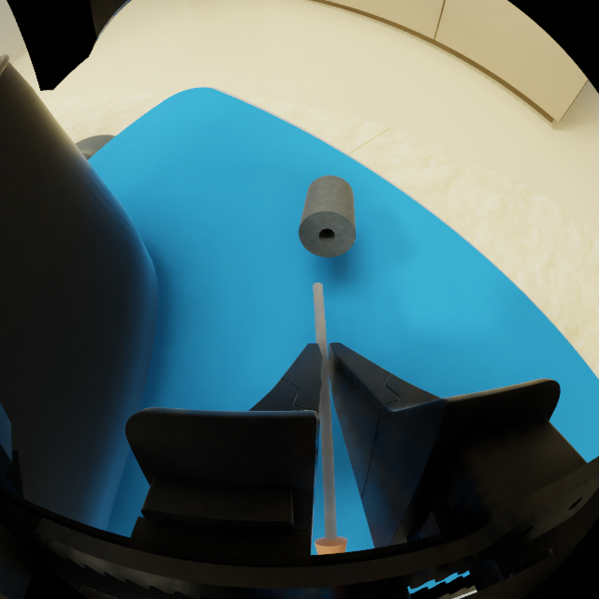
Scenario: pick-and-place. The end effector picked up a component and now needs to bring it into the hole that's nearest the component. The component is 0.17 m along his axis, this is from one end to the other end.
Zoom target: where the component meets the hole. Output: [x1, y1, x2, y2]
[250, 220, 410, 380]
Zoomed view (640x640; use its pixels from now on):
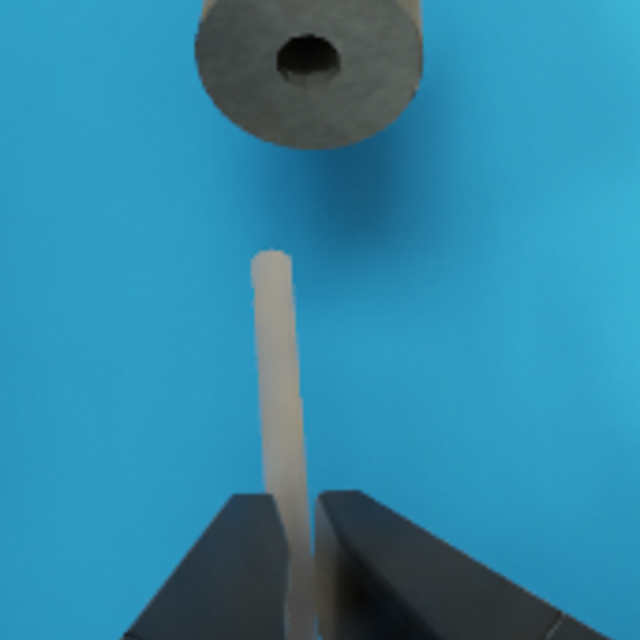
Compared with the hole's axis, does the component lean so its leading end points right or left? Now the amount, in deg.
left, 8.9°
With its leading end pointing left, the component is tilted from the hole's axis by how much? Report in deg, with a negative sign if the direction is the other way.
8.9
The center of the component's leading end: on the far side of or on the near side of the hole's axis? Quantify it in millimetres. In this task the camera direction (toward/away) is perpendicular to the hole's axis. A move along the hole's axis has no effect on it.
far side, 8.4 mm
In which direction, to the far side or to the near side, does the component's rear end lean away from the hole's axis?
far side
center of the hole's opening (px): [308, 62]
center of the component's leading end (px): [270, 257]
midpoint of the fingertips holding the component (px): [285, 545]
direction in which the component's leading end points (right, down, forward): [-0.03, -0.89, 0.44]
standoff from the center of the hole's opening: 25.3 mm
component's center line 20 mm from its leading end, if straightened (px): [254, 400]
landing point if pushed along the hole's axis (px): [285, 116]
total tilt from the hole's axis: 18.8°
